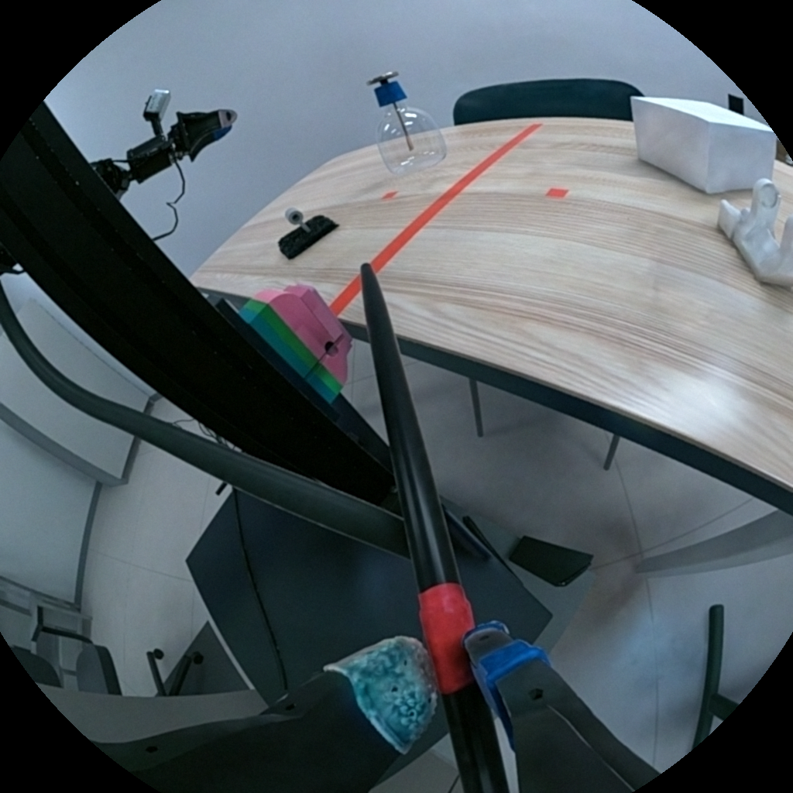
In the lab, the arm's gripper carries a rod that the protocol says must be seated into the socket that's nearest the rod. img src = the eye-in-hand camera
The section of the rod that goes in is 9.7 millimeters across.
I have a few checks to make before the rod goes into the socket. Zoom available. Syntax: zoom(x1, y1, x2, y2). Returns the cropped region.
zoom(260, 170, 420, 330)
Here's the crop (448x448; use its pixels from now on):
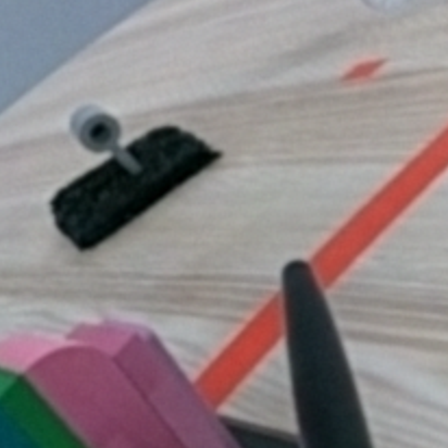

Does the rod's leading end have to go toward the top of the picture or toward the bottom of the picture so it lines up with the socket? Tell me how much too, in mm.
Down, 6.3 mm

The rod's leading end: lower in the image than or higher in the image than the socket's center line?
Higher

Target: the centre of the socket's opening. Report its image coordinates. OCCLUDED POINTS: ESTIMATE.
x=100, y=133

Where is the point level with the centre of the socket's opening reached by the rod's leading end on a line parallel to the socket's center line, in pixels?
x=108, y=118

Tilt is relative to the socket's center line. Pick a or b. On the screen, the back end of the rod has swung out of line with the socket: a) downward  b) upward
a

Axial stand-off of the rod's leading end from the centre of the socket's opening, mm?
Can't tell exactly from nearly end-on: probably 215 to 259 mm. A look from the side would settle it.

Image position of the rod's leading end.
x=296, y=269

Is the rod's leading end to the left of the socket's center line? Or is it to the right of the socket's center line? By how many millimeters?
Right, 4.3 mm

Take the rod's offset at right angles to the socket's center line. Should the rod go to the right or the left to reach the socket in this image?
The left

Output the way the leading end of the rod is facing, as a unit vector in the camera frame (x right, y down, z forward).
[-0.17, -0.76, 0.63]

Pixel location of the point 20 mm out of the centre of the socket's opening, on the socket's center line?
x=107, y=139

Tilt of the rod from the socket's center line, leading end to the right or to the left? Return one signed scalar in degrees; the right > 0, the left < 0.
15

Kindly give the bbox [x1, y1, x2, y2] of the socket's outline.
[89, 122, 112, 144]

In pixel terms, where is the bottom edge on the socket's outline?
x=101, y=144
